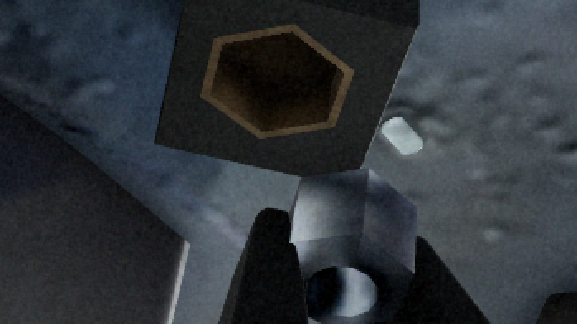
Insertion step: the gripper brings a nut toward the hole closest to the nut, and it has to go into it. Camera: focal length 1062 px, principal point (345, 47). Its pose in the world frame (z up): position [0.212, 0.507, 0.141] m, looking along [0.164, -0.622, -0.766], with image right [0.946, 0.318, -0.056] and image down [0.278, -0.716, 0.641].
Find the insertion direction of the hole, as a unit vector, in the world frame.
[0.00, 0.00, -1.00]
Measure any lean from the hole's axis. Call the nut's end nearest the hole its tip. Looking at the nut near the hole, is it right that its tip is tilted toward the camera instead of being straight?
No
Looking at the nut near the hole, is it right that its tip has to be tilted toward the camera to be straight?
Yes
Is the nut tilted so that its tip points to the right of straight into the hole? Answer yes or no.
yes
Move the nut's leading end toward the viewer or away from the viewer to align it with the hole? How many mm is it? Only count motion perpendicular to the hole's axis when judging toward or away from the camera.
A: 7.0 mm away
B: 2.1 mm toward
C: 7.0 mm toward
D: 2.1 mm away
C
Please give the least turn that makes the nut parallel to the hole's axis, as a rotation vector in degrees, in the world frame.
[4, 3, 0]
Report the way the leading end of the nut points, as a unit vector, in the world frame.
[0.05, -0.07, -1.00]
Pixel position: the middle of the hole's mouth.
(276, 84)
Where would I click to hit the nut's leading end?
(350, 216)
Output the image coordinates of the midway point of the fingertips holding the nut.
(329, 255)
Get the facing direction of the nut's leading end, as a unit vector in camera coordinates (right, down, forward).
[0.08, -0.57, 0.82]
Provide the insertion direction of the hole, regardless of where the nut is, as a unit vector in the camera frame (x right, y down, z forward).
[0.06, -0.64, 0.77]
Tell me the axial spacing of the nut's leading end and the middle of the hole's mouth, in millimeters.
15.1
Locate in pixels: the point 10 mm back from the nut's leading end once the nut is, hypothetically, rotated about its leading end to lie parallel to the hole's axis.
(345, 281)
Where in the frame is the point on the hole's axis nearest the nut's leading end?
(262, 168)
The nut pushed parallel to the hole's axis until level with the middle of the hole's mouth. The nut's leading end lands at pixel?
(356, 131)
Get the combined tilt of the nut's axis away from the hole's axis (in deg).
5.0
